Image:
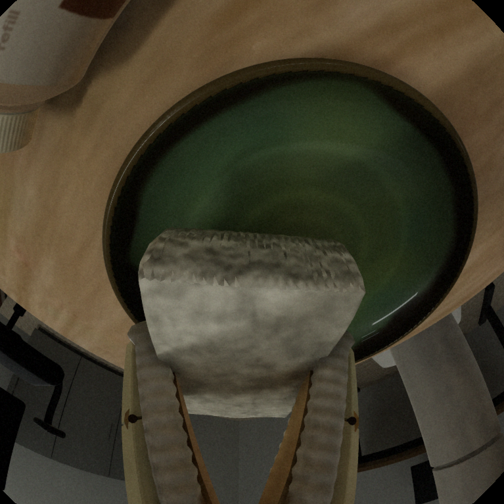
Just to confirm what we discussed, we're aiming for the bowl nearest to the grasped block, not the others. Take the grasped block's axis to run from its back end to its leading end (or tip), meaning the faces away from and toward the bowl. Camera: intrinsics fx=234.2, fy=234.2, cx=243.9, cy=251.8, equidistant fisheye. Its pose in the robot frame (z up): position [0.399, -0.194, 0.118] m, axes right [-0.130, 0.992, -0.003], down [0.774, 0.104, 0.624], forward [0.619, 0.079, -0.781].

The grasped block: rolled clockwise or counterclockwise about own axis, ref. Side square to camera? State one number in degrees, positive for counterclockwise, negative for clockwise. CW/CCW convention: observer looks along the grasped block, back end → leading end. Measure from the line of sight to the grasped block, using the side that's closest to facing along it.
-5

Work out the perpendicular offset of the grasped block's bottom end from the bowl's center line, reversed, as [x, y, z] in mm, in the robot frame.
[-15.6, 32.8, 0.0]

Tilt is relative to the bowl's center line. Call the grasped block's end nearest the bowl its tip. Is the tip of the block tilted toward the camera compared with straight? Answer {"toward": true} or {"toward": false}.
{"toward": false}

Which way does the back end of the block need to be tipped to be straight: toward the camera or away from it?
The back end needs to be tipped away from the camera.

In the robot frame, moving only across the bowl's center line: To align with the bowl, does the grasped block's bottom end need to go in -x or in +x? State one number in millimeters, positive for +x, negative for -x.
-16

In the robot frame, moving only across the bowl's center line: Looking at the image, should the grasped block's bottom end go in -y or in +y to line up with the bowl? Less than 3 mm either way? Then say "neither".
+y

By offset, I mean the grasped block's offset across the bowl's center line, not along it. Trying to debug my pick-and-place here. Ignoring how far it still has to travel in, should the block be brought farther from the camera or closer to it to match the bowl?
Closer

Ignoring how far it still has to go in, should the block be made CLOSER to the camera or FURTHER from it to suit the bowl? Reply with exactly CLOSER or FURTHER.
CLOSER

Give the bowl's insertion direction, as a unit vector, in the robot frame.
[0.00, 0.00, -1.00]

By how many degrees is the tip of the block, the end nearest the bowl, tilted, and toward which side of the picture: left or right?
2° to the left

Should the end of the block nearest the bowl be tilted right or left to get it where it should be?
right

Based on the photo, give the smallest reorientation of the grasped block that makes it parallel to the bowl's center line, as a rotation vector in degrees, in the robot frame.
[0, 6, 0]

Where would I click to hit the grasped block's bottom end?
(242, 329)

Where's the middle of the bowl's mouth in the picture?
(313, 302)

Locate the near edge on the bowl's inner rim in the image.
(306, 69)

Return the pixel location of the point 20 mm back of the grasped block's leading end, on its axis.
(242, 364)

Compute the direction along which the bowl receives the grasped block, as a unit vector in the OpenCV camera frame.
[0.00, -0.62, 0.78]

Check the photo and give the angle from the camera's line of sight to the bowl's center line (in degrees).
53

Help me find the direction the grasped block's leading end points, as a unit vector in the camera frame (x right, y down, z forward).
[-0.01, -0.53, 0.85]

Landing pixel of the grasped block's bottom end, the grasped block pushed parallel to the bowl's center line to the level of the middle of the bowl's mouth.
(242, 317)

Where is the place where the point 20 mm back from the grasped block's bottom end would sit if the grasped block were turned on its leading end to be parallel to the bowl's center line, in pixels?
(242, 366)
